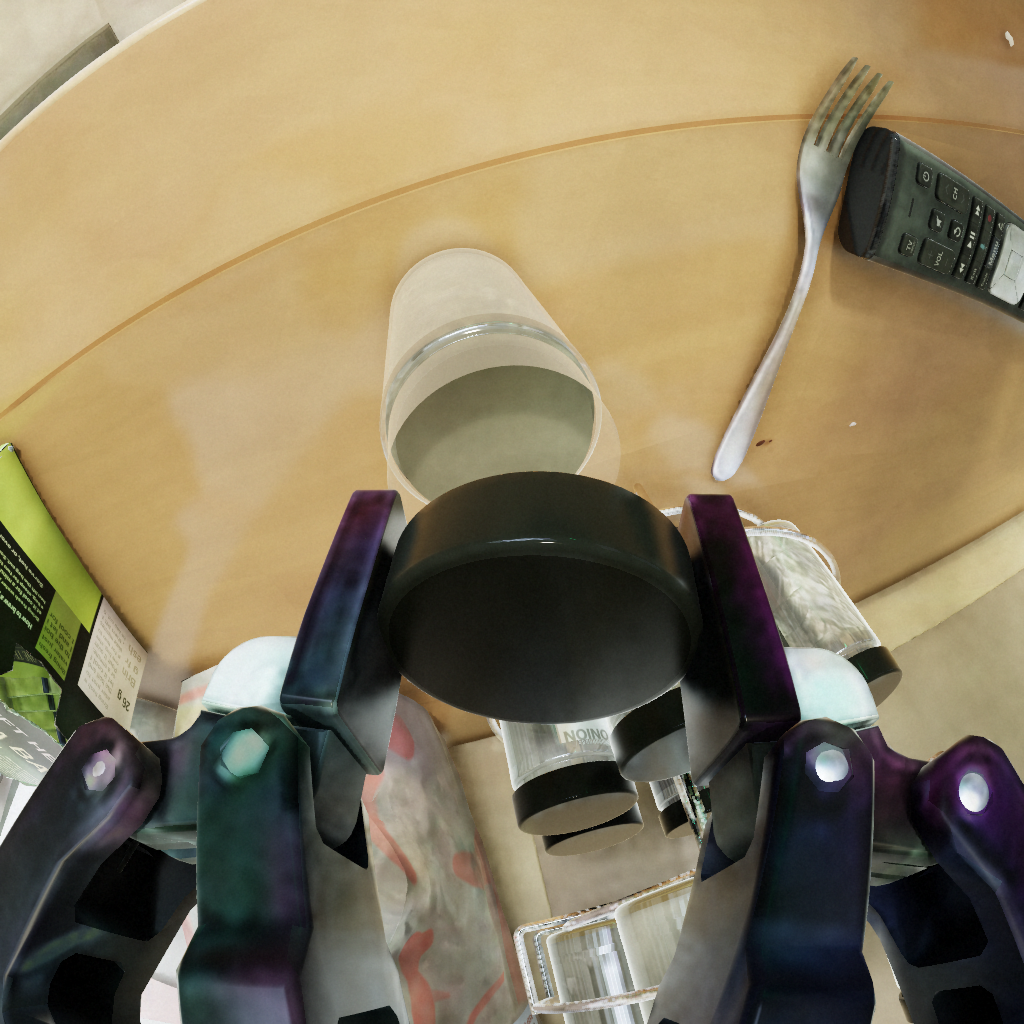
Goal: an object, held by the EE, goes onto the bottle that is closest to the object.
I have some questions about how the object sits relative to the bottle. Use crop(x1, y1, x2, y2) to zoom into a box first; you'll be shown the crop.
crop(300, 300, 790, 790)
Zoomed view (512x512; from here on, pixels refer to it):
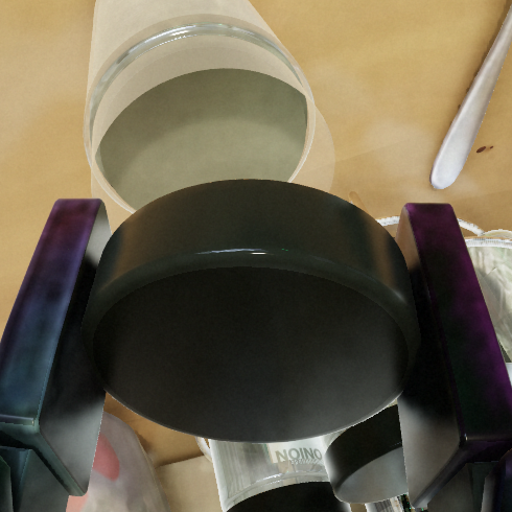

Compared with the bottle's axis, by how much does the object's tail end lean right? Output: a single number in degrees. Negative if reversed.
-14

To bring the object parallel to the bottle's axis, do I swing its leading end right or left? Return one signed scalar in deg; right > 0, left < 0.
-14

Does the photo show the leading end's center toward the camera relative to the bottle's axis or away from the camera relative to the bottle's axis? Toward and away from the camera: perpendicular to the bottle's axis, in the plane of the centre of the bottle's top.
Away

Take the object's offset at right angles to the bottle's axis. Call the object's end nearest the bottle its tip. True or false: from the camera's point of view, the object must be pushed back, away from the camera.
False
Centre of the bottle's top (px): (205, 145)
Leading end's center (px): (252, 301)
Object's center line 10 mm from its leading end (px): (250, 359)
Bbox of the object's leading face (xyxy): [97, 177, 408, 382]
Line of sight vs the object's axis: 51 degrees
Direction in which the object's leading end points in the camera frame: [0.07, -0.67, 0.74]
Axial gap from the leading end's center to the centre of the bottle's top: 30.1 mm
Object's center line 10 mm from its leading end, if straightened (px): (268, 356)
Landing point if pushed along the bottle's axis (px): (217, 182)
